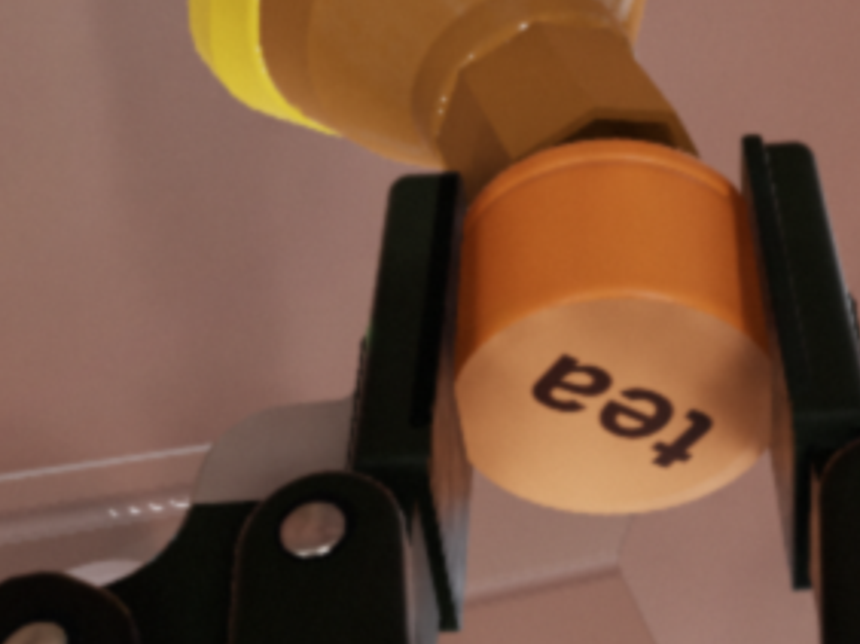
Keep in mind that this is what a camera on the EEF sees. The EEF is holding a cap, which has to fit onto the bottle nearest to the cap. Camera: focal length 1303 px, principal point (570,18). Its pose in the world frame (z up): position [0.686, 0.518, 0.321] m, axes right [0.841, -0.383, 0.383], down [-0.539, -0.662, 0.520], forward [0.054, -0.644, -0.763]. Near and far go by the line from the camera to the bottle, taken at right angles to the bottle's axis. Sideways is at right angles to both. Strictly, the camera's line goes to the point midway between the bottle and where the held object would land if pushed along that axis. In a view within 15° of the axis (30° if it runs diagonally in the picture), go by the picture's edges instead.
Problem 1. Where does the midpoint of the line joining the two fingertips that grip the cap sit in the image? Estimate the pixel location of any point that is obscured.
(606,229)

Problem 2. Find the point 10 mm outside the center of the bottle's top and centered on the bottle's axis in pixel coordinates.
(637,263)

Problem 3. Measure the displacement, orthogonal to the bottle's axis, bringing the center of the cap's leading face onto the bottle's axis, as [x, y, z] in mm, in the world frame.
[1.8, -0.2, 0.0]

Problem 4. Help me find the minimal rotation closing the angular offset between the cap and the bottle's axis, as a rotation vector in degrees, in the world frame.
[8, 20, 0]

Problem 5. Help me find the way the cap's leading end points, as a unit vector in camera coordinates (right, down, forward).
[-0.01, -0.57, 0.82]

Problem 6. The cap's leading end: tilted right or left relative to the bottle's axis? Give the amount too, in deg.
right, 20 degrees

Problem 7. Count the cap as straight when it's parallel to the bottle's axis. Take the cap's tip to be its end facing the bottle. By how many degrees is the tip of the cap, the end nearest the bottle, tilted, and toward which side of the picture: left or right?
20° to the right

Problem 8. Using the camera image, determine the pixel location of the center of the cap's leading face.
(607,248)

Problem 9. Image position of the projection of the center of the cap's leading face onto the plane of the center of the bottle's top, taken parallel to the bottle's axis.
(583,209)

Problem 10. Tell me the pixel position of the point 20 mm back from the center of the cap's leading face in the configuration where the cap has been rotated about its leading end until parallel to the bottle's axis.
(695,392)

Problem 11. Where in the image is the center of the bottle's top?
(598,201)

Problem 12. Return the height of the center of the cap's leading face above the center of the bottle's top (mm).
6.4 mm

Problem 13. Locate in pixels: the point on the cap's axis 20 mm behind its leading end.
(615,407)
